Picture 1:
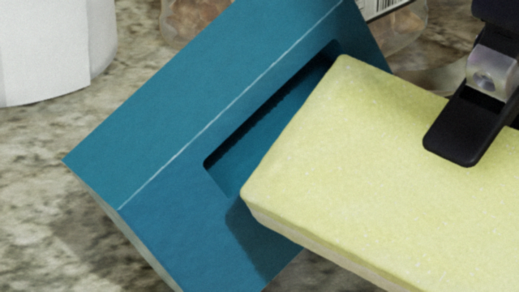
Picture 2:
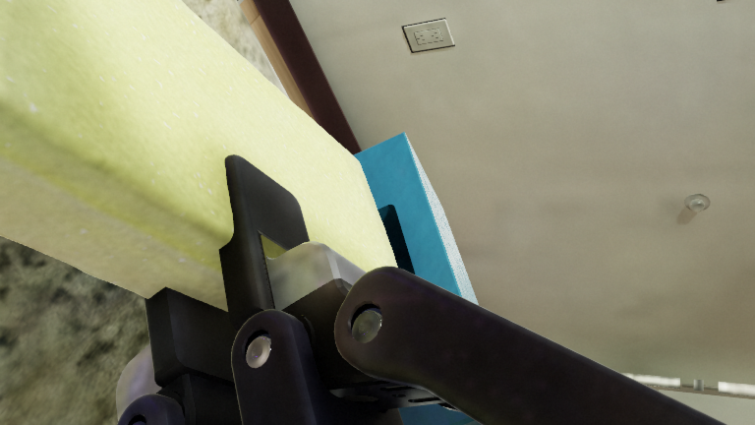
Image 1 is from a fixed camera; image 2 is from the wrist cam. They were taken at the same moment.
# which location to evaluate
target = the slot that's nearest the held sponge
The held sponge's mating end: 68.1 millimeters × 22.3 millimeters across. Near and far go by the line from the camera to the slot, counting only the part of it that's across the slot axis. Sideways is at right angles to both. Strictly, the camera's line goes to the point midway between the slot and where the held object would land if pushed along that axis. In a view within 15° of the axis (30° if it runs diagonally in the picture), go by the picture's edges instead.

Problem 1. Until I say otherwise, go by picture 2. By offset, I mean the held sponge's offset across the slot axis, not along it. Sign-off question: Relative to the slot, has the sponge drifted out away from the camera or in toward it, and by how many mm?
Out away from the camera, 2 mm

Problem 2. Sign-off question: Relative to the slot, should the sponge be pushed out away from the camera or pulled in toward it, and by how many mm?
In toward the camera, 2 mm

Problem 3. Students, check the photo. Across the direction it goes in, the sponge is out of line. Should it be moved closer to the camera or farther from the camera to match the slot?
Closer

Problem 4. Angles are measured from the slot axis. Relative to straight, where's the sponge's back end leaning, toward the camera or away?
It's leaning toward the camera.

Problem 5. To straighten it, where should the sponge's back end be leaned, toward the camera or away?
It should be leaned away from the camera.

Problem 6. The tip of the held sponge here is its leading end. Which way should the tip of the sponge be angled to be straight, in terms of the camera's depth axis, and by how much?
Toward the camera, 8.6°

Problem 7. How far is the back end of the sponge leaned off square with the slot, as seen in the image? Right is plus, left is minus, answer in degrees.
-13.3°

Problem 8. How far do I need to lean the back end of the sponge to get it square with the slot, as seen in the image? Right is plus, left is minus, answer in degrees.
13.3°

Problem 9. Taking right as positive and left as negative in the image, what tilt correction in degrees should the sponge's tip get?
-13.3°
